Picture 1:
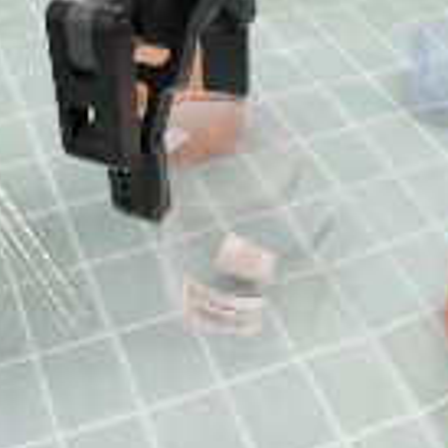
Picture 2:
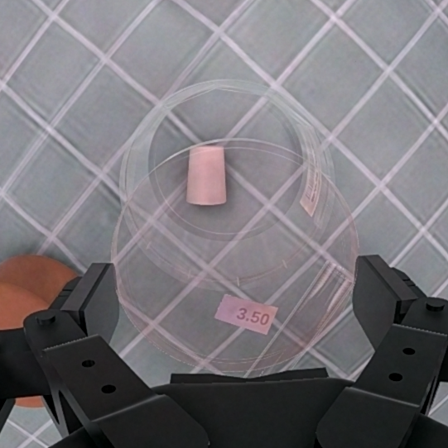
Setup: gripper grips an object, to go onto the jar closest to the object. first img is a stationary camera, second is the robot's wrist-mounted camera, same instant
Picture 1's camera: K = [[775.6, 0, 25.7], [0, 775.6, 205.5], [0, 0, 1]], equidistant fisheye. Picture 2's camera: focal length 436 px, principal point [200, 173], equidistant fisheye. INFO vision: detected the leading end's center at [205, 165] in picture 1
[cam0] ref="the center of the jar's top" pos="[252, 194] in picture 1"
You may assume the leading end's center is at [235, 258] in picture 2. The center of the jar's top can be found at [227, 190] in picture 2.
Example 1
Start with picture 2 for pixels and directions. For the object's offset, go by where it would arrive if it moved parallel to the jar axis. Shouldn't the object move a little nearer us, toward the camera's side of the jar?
Yes

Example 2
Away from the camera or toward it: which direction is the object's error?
Away from the camera.
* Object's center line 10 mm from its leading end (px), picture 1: [205, 148]
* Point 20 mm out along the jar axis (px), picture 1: [253, 159]
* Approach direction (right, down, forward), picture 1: [0.16, 0.72, 0.68]
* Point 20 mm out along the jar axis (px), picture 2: [228, 203]
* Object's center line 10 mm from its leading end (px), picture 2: [236, 268]
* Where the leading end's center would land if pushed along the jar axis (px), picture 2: [234, 248]
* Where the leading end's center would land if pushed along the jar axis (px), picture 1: [205, 183]
